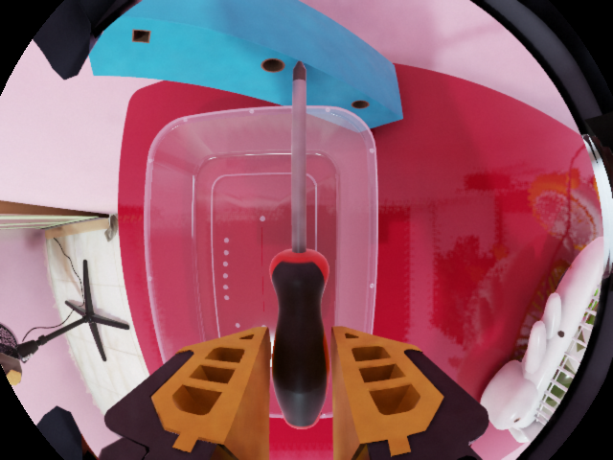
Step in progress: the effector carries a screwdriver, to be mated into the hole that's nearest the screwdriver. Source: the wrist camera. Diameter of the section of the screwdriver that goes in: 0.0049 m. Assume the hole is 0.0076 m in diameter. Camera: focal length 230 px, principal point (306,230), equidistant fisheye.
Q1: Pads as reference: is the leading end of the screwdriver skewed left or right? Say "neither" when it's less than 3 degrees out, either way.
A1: neither

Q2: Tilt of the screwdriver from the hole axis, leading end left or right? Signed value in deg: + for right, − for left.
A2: -1

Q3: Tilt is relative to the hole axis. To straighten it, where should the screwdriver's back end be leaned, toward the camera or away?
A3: It should be leaned toward the camera.

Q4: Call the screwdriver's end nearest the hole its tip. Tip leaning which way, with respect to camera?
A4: Toward the camera.

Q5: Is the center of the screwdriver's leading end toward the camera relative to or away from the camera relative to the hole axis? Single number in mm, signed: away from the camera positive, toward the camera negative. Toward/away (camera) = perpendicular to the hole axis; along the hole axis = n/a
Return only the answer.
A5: -4

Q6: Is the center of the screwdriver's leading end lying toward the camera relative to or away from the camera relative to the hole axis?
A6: Toward
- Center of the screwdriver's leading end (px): (299,61)
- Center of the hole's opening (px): (272,65)
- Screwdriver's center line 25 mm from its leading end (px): (298,123)
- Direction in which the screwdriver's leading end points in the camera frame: [0.00, -0.99, -0.15]

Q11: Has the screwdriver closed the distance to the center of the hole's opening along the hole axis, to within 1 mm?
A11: Yes
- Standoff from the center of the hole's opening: 1 mm
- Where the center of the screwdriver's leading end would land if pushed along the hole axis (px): (299,60)
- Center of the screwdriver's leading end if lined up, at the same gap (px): (272,66)
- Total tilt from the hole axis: 7 degrees
